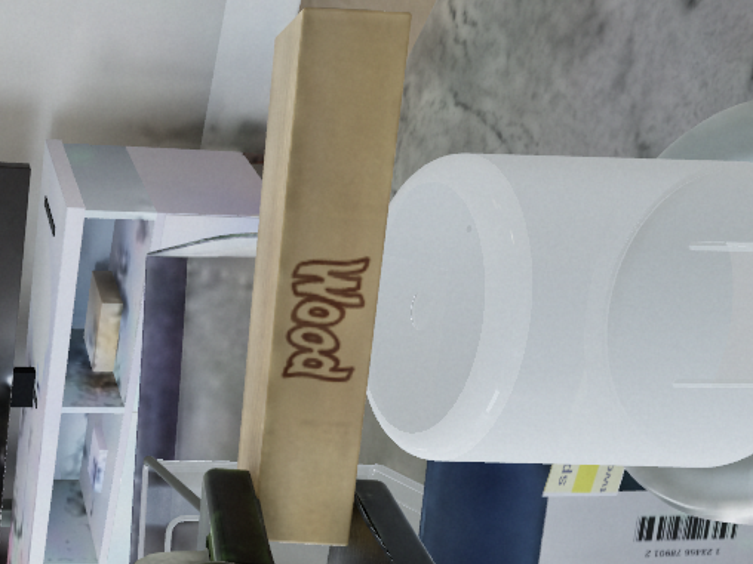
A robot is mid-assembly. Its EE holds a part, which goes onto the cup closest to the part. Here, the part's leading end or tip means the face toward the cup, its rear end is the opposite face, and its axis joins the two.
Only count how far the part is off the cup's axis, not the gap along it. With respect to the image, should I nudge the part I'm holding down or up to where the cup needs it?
down
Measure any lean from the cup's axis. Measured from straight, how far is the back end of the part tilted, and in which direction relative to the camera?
11°, away from the camera
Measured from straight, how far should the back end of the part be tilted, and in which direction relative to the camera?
11°, toward the camera
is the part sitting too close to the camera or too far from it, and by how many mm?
too far from the camera, 7.0 mm
